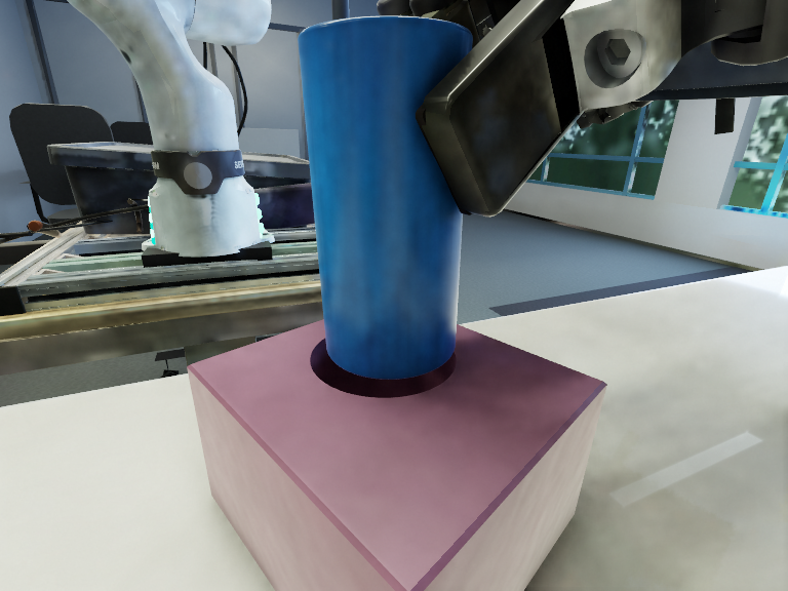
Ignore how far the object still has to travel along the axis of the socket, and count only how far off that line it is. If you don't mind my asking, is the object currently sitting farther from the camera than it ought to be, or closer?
farther
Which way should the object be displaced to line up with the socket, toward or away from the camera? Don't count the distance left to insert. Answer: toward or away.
toward
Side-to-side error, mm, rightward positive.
1.7 mm
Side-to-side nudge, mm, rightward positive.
-1.7 mm
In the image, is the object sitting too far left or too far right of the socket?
Right
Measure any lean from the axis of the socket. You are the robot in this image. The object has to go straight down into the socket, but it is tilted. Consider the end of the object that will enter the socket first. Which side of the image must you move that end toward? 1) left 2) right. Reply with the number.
1
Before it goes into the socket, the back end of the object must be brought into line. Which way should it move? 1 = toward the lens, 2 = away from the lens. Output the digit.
2
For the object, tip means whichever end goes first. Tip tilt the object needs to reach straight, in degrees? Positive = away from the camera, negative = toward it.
-2°
